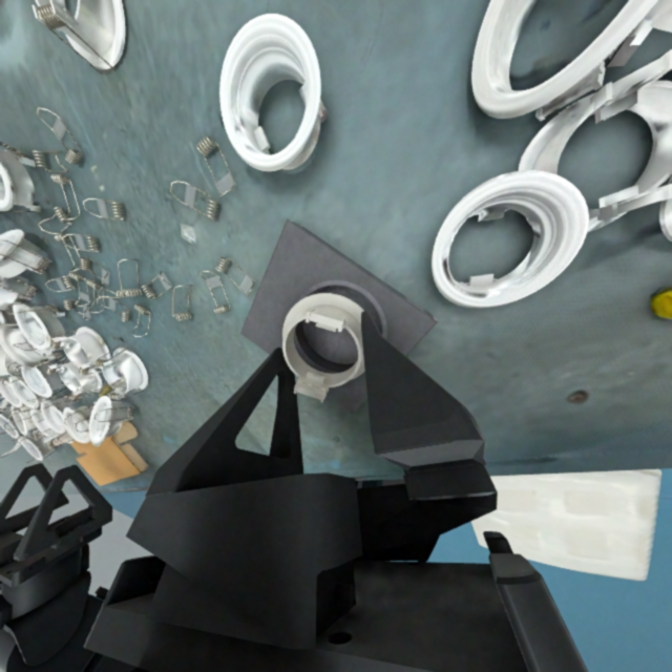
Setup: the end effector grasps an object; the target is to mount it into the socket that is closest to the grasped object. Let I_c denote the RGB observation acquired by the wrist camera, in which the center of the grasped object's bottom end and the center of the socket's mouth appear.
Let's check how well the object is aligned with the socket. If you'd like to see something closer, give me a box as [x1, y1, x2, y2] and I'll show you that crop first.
[270, 260, 430, 420]
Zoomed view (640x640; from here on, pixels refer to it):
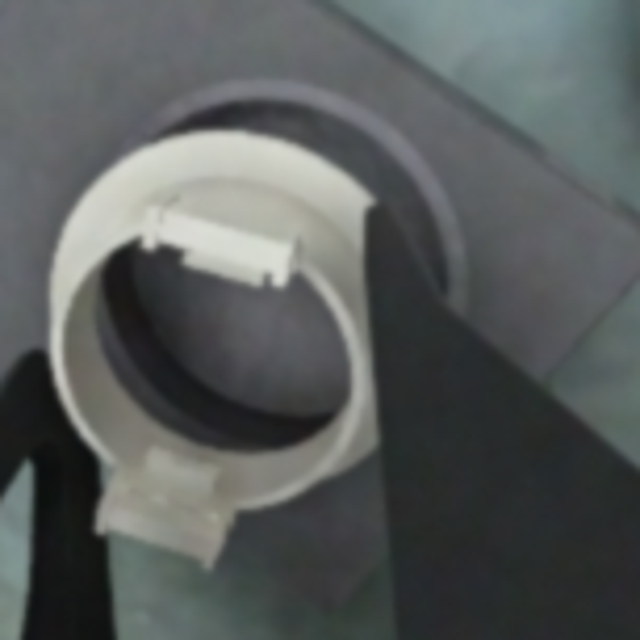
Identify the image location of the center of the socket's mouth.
(264, 284)
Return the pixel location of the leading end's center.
(232, 324)
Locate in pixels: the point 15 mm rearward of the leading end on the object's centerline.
(207, 364)
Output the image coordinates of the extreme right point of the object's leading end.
(426, 337)
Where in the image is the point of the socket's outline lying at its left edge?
(100, 271)
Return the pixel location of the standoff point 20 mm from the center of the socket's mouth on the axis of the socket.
(230, 322)
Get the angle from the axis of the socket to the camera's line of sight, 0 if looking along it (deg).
23 degrees
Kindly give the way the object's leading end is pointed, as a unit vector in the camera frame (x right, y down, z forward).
[0.20, -0.36, 0.91]
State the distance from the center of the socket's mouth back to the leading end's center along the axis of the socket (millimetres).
14.6 mm
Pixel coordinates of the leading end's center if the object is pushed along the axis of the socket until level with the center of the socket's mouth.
(256, 296)
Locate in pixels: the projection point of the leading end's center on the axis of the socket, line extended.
(240, 311)
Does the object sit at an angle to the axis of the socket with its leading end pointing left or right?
Left
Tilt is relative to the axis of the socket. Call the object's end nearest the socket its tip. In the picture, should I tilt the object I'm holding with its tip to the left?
No
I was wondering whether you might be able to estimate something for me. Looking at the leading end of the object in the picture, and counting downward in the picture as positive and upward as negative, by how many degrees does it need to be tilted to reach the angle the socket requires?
+3°
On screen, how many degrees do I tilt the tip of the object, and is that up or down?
3°, down
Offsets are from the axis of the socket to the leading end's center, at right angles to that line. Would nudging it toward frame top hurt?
No
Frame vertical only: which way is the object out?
Toward the bottom
